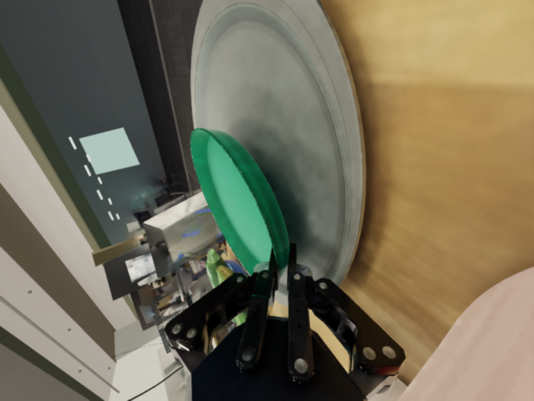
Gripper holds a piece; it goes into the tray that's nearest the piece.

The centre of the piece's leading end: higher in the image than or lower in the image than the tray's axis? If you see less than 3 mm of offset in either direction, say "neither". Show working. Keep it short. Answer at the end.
Leading end at (243, 204), tray at (240, 182)
Gap along the axis ≈ 11.3 mm
Pushed straight in, it lands at (251, 201)
Its miss has a component of 21.8 px down in the image
Scale that way ≈ 0.82 px/mm
Offset = 21.8 / 0.82 = 26.6 mm
So: lower

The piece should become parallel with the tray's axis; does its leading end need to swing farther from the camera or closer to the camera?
farther

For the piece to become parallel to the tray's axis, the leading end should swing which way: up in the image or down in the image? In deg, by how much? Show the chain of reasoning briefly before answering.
Leading end at (243, 204)
20 mm back along its center line: (228, 211)
If it were straight, that would be at (227, 209)
The difference has a component of 2.2 px down in the image
At about 0.89 px/mm, that's 2.2 / 0.89 = 2.5 mm
Its rear end leans asin(2.5 / 20) = 7° that way, so its leading end points up in the image
So: down, 7°
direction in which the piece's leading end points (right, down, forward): [0.81, -0.41, 0.42]
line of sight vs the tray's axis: 67°
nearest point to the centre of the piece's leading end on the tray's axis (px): (232, 184)
